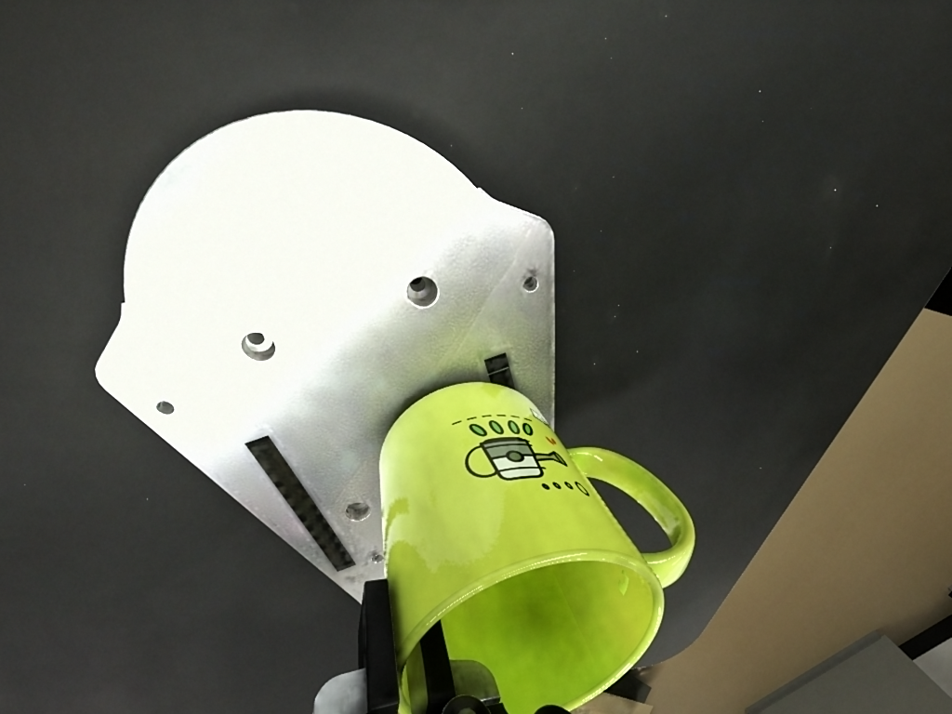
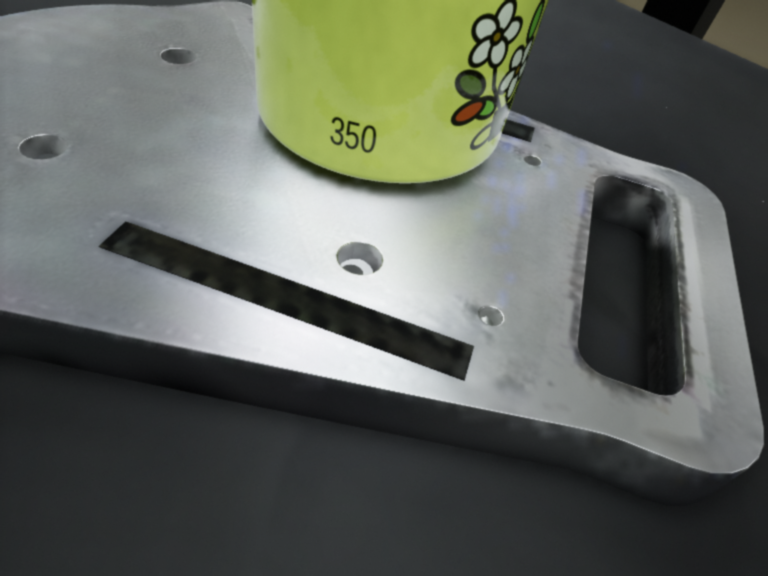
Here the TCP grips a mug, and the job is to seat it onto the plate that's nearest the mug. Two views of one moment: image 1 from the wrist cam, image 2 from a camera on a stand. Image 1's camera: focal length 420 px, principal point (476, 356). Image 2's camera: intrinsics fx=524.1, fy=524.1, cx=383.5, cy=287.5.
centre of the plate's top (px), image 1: (399, 442)
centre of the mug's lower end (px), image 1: (465, 453)
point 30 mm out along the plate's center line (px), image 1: (403, 486)
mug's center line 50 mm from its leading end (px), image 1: (494, 534)
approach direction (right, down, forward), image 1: [-0.22, -0.45, 0.87]
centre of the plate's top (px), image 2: (302, 156)
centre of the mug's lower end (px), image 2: (380, 114)
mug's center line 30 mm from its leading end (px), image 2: (393, 25)
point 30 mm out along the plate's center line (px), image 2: (305, 67)
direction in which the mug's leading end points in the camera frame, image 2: [-0.14, 0.67, 0.73]
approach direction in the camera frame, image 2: [-0.14, 0.65, 0.74]
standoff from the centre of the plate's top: 5.8 mm
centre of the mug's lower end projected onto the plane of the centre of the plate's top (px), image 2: (378, 129)
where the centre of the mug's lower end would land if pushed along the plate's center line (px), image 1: (463, 446)
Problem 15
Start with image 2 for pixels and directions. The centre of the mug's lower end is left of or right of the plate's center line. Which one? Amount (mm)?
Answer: right, 24.5 mm
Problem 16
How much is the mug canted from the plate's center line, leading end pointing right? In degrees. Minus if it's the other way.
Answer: 0
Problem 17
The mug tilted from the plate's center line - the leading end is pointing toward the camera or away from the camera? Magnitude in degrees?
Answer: toward, 2°
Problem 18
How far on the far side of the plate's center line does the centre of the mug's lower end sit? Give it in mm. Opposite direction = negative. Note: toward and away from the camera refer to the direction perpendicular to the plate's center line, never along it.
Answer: 21.6
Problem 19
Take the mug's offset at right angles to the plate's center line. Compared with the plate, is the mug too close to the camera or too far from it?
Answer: Too far
